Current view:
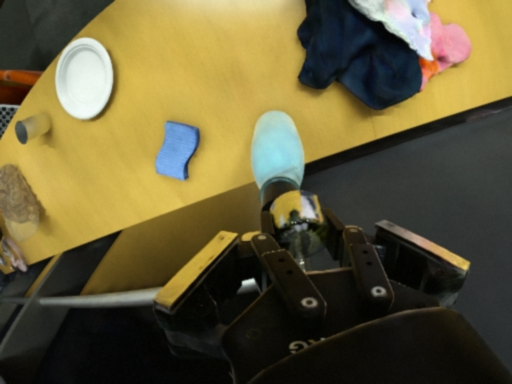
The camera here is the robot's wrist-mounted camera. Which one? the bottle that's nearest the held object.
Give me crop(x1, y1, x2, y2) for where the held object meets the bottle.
crop(230, 150, 360, 280)
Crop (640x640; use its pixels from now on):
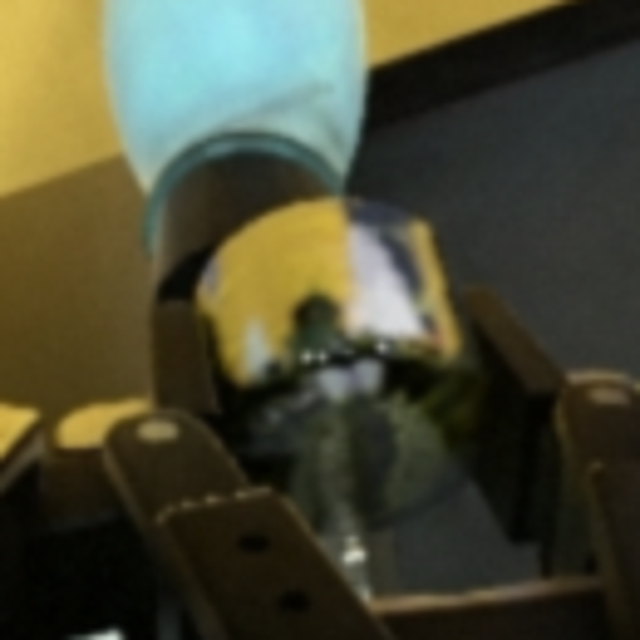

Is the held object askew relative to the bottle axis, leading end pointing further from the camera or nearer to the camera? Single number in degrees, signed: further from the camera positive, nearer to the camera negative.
-7

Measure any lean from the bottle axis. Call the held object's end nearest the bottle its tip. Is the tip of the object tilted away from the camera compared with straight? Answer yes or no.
no

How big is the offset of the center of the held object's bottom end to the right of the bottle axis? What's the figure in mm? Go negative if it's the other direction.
+11.4

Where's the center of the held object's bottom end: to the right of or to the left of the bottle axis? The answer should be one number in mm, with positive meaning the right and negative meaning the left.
+11.4

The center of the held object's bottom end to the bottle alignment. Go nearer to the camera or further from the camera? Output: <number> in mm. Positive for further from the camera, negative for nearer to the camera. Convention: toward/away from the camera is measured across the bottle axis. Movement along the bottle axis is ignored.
+9.9

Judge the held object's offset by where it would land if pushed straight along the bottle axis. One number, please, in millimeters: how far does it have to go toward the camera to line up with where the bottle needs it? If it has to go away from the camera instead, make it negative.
-9.9 mm

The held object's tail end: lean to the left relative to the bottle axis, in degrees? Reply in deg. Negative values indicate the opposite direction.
-2
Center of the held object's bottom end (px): (325, 302)
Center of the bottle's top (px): (253, 324)
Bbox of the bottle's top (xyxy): [148, 236, 357, 404]
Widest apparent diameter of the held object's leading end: 262 px
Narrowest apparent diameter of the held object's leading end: 193 px
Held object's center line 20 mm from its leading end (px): (344, 400)
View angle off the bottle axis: 36°
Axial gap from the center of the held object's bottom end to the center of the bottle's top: 10.0 mm
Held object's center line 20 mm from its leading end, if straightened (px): (338, 388)
